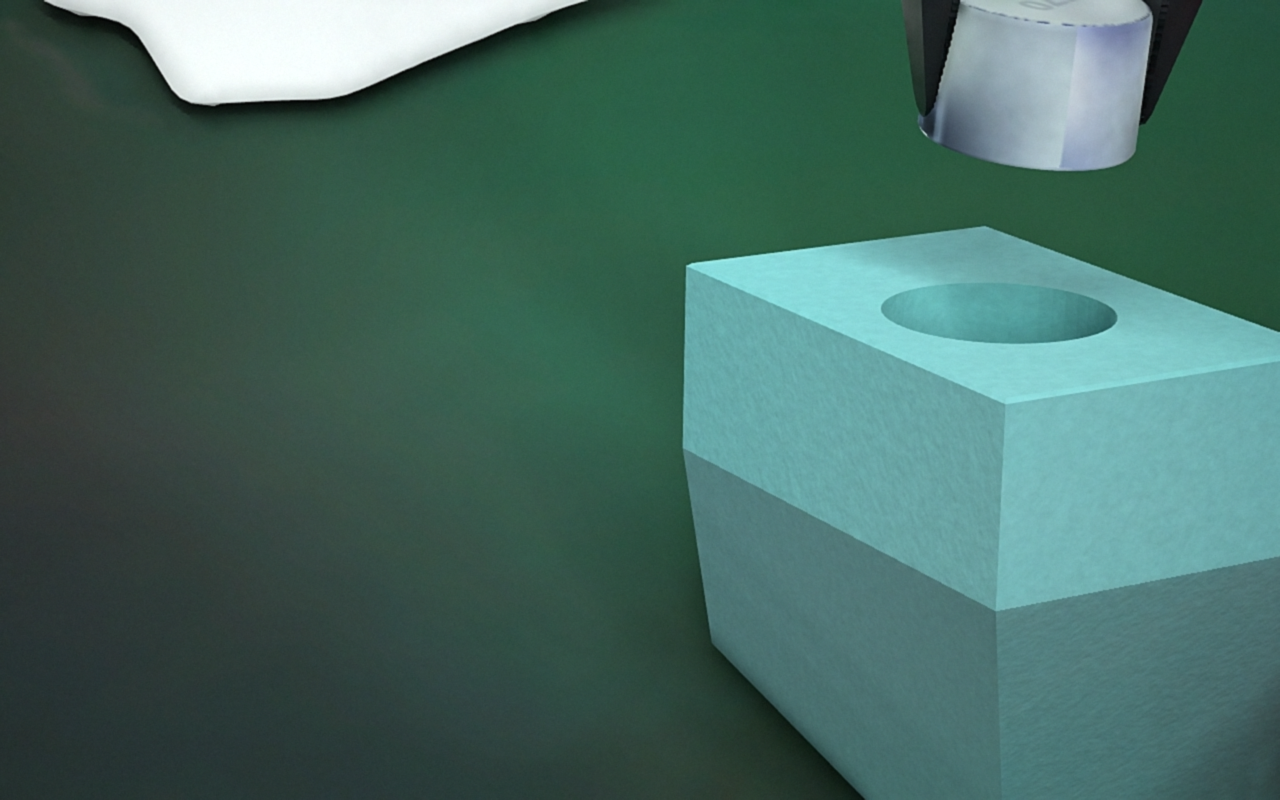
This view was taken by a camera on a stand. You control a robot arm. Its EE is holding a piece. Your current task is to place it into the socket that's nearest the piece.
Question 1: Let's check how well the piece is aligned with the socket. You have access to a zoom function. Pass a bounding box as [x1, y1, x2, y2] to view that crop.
[760, 0, 1280, 520]
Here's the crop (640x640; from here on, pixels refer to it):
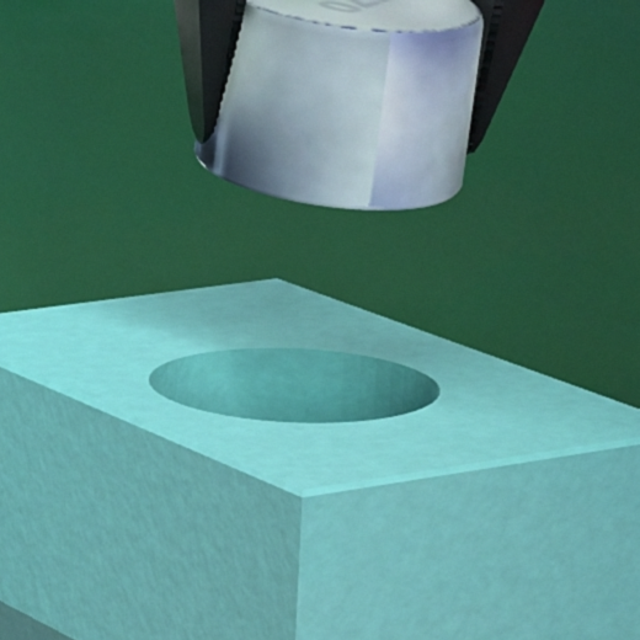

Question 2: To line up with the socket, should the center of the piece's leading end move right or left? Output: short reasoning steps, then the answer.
Leading end at (327, 169), socket at (294, 384)
Gap along the axis ≈ 24.3 mm
Pushed straight in, it lands at (317, 366)
Its miss has a component of 22.9 px right
Scale that way ≈ 8.35 px/mm
Offset = 22.9 / 8.35 = 2.7 mm
Answer: left

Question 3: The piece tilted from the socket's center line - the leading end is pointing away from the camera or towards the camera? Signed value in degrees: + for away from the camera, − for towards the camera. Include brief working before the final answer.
Leading end at (327, 169)
20 mm back along its center line: (351, 7)
If it were straight, that would be at (335, 4)
The difference has a component of 1.9 px towards the camera
At about 1.42 px/mm, that's 1.9 / 1.42 = 1.3 mm
Its rear end leans asin(1.3 / 20) = 4° that way, so its leading end points away from the camera
Answer: 4

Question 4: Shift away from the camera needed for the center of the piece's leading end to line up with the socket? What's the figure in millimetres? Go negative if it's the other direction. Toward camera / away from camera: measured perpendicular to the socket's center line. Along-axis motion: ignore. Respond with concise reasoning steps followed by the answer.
Leading end at (327, 169), socket at (294, 384)
Gap along the axis ≈ 24.3 mm
Pushed straight in, it lands at (317, 366)
Its miss has a component of 18.9 px away from the camera
Scale that way ≈ 2.1 px/mm
Offset = 18.9 / 2.1 = 9.0 mm
Answer: -9.0

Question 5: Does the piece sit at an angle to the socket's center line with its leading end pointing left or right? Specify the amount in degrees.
left, 5 deg

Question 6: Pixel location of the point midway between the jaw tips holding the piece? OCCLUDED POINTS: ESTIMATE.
(332, 146)

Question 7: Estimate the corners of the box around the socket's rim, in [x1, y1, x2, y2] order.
[149, 347, 439, 423]

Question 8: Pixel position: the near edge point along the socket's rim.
(291, 422)

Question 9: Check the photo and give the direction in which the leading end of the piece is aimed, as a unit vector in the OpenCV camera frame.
[-0.10, 0.93, 0.36]

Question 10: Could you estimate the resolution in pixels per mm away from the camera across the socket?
2.1

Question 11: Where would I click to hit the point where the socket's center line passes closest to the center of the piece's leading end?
(303, 184)
